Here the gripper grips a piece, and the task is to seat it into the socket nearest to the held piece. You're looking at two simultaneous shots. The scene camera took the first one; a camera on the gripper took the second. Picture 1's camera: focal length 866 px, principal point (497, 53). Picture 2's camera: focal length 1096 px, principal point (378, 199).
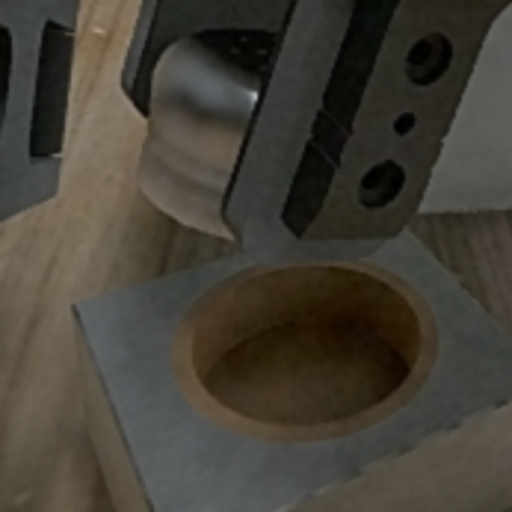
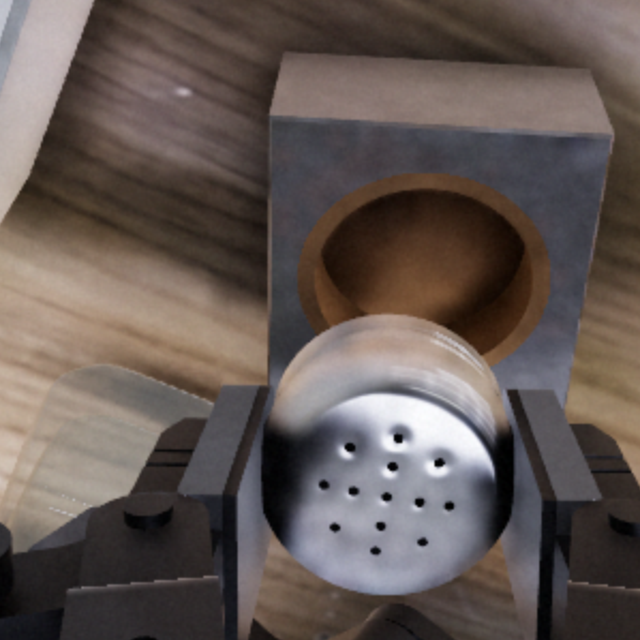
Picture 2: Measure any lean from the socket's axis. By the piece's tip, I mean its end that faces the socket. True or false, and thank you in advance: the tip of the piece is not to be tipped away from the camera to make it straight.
True
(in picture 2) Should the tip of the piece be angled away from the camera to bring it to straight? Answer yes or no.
no
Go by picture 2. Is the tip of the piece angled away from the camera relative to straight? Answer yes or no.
yes
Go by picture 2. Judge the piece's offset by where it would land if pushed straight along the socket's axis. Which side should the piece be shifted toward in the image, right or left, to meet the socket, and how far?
Right, 5.6 mm
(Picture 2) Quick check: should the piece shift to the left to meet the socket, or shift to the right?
It should shift to the right.
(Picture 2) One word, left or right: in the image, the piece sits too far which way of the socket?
left
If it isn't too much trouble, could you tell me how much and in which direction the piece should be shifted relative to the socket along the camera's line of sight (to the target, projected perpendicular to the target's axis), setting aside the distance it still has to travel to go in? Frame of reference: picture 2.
5.8 mm toward the camera
